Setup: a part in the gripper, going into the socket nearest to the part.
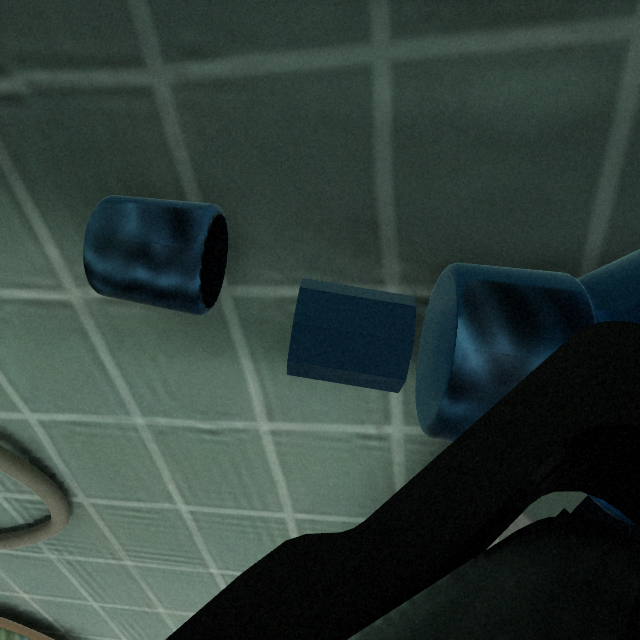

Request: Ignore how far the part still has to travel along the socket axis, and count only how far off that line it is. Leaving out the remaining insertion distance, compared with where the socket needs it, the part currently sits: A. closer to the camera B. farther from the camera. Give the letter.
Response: A
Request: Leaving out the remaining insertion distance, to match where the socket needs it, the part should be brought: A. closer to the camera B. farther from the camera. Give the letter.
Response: B
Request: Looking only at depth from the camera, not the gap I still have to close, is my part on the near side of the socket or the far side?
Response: It's on the near side.
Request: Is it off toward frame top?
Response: No
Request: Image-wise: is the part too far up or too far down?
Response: Too far down
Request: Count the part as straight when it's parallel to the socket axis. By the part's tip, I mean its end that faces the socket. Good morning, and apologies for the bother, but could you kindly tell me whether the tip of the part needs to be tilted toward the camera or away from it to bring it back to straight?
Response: Away
